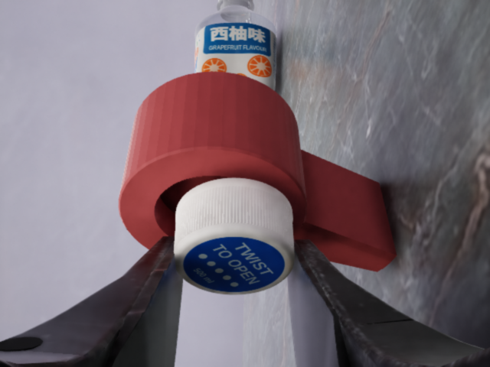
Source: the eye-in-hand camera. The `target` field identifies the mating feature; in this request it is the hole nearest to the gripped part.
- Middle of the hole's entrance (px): [213, 215]
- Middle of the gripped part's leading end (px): [234, 216]
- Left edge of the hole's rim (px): [154, 214]
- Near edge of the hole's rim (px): [213, 175]
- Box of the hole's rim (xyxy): [154, 175, 271, 249]
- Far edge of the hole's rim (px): [213, 249]
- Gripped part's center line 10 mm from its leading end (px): [234, 247]
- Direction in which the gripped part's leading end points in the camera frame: [-0.01, -0.75, 0.66]
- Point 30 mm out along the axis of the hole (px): [209, 315]
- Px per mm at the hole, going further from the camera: 2.3
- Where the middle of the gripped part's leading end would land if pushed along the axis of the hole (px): [234, 208]
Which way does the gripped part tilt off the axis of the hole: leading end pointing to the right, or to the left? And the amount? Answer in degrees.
0°
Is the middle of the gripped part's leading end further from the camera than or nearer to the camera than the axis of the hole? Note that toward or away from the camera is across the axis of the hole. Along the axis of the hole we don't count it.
Nearer
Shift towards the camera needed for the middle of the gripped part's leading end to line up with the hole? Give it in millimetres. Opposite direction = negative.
-3.1
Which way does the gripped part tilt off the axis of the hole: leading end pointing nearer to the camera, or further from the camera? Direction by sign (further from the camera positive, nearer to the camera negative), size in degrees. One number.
-1
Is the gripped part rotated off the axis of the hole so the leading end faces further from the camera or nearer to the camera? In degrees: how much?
1° nearer
